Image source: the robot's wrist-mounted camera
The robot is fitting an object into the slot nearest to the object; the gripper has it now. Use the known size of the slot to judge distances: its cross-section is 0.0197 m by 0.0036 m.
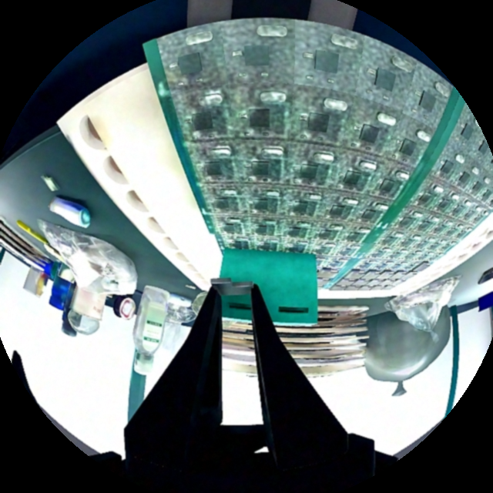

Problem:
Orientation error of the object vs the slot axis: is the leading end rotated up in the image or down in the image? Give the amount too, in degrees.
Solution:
2° down
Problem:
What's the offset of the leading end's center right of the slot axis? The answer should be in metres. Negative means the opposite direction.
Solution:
-0.0015
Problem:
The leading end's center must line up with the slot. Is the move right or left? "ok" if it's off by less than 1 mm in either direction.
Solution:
Right
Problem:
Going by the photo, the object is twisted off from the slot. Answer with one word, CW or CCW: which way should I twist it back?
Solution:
CW
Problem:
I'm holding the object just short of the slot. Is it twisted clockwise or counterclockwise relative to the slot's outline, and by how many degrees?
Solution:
Counterclockwise, 9 degrees.
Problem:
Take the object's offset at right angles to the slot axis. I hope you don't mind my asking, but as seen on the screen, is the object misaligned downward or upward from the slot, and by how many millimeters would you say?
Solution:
Upward, 3.2 mm
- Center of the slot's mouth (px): [241, 306]
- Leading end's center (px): [235, 293]
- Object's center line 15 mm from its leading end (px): [232, 284]
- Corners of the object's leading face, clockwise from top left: [218, 291], [252, 290], [253, 294], [218, 295]
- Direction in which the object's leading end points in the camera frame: [0.02, 0.51, 0.86]
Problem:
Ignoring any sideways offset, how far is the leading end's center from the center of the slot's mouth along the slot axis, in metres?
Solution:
Unclear when looking along the axis: probably 0.0150 to 0.0270 m. A look from the side would help.
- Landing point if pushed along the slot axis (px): [239, 301]
